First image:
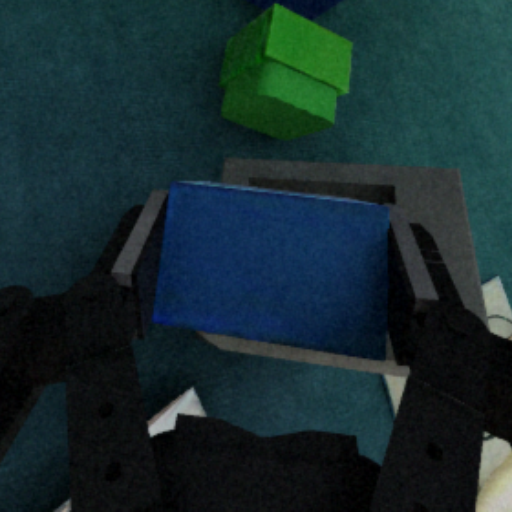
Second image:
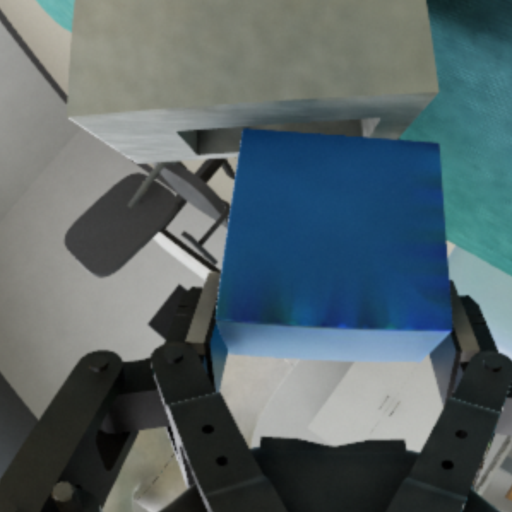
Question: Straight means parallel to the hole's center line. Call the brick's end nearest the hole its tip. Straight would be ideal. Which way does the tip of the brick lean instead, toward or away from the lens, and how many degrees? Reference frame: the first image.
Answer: Away from the lens, 25°

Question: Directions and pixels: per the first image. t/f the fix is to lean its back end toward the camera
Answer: false

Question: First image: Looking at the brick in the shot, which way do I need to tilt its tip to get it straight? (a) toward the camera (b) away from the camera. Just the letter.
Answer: a

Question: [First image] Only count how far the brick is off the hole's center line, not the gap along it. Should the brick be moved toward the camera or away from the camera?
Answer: away from the camera

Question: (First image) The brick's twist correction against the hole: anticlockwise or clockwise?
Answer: The twist correction is anticlockwise.

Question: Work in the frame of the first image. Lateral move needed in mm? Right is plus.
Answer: 21.0 mm
